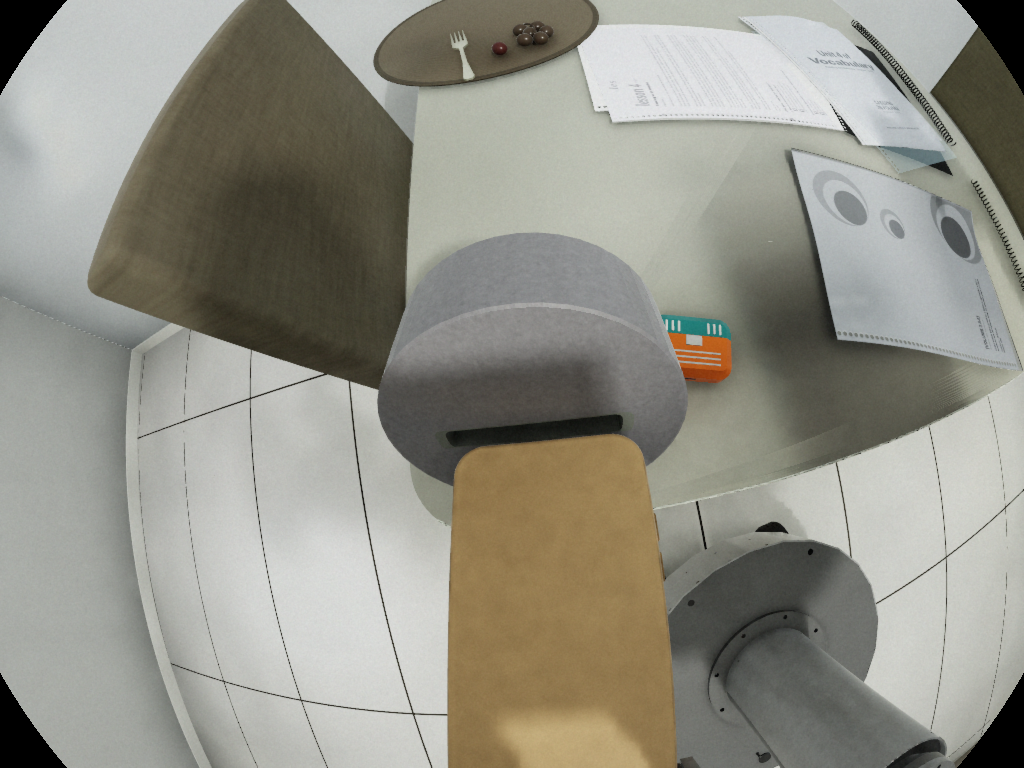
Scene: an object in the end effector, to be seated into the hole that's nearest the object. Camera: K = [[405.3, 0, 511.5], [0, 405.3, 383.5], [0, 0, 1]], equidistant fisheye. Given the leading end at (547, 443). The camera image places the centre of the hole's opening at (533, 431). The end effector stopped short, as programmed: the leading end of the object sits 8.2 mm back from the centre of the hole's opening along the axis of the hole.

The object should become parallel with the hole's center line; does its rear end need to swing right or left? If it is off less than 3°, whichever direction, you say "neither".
neither
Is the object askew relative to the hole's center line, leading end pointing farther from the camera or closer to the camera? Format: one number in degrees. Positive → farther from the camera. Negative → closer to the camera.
-6
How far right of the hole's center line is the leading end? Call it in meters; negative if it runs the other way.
0.006
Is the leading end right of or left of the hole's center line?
right
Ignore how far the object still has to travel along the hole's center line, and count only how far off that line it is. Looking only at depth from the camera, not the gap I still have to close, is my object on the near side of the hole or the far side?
It's on the near side.
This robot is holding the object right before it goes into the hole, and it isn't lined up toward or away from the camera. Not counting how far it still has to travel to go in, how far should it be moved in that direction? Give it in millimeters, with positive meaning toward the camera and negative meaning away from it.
-3 mm
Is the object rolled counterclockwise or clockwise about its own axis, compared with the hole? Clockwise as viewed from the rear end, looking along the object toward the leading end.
clockwise
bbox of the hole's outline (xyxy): [443, 413, 623, 447]
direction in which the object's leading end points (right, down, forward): [-0.02, -0.81, 0.59]
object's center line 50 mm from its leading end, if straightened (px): (550, 562)
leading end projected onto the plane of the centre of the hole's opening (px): (546, 427)
